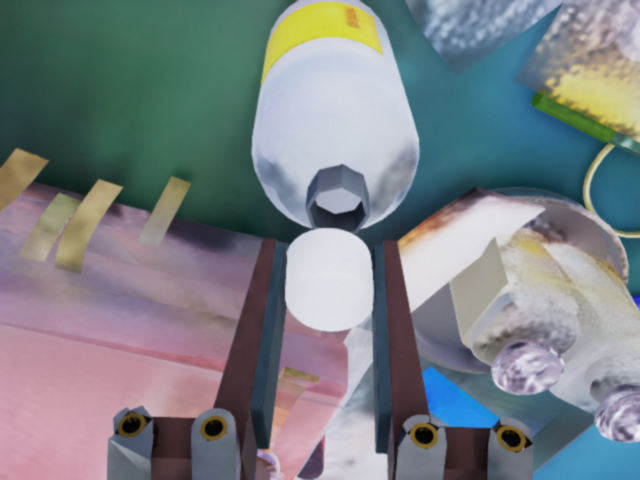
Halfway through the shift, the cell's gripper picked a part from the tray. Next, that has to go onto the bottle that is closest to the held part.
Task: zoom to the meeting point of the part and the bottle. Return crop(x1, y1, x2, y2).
crop(260, 130, 460, 330)
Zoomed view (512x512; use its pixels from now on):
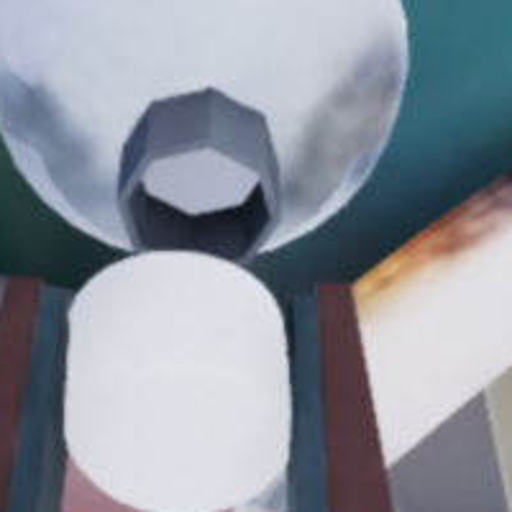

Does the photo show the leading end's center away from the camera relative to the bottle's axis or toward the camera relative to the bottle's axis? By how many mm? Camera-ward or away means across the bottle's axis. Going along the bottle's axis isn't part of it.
away, 2.9 mm

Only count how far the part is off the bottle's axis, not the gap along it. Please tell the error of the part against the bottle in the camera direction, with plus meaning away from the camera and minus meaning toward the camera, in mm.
+2.9 mm

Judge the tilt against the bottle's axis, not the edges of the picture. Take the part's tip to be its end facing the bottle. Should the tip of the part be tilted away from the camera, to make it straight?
Yes

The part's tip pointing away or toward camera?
toward

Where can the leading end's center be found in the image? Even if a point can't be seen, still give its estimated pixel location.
(175, 334)

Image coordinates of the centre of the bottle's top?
(197, 211)

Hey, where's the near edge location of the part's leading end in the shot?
(179, 250)

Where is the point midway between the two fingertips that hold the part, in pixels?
(179, 352)

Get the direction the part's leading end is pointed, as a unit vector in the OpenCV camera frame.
[0.04, -0.66, 0.75]

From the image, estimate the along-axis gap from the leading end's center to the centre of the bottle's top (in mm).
24.8 mm

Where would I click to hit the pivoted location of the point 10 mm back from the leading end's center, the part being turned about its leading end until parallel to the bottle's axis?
(173, 384)

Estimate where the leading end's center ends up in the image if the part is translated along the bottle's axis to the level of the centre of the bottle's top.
(181, 227)
